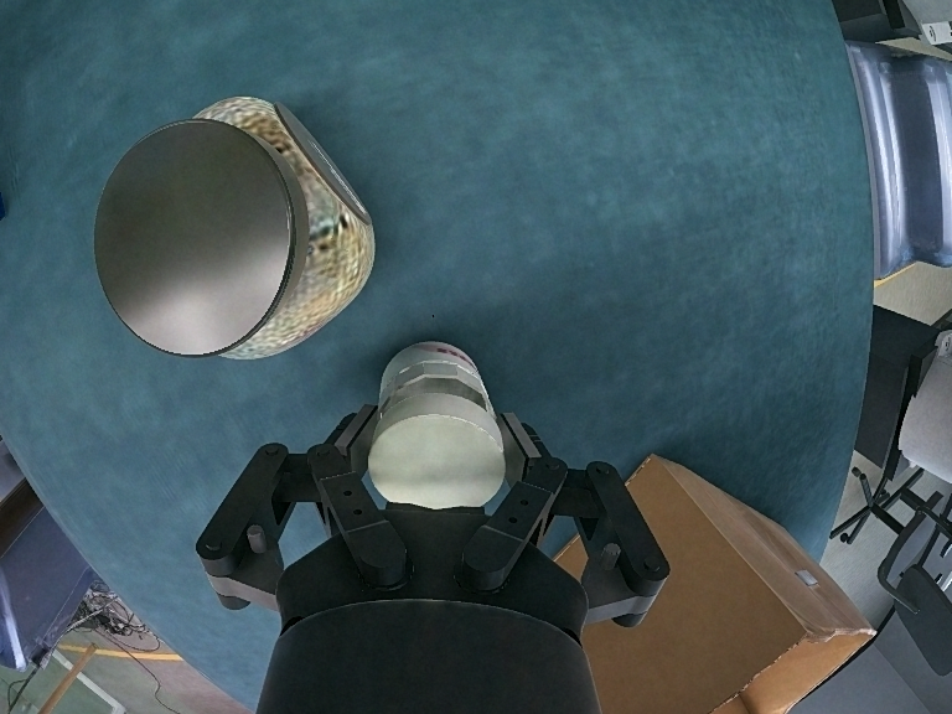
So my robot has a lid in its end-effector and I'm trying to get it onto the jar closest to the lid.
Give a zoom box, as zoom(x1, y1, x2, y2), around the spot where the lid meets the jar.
zoom(310, 350, 530, 570)
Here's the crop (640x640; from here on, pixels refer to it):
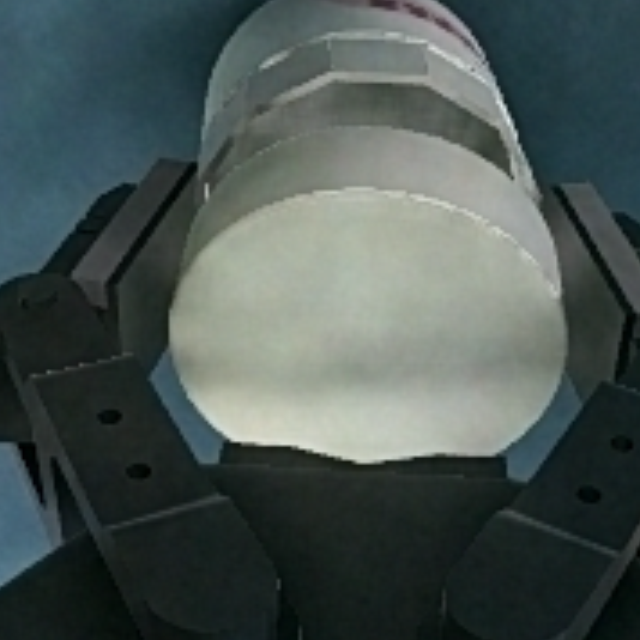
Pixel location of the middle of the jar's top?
(367, 231)
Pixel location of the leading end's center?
(370, 281)
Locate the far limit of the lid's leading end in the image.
(392, 412)
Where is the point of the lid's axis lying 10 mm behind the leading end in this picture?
(368, 327)
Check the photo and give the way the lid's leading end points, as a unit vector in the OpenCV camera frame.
[-0.04, -0.46, 0.89]
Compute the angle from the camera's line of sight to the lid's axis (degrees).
39
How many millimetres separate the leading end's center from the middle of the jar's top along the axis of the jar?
6.8 mm
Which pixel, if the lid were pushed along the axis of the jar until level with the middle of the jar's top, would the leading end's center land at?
(367, 257)
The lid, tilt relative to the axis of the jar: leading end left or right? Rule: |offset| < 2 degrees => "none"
right
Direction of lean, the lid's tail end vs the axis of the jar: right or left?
left
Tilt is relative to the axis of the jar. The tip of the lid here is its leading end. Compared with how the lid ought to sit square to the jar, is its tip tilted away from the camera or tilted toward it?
Toward it
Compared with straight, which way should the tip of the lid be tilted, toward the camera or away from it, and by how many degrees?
Away from the camera, 7°
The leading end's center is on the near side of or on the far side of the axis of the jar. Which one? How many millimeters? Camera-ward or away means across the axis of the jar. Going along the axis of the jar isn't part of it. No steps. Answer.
4.3 mm to the far side
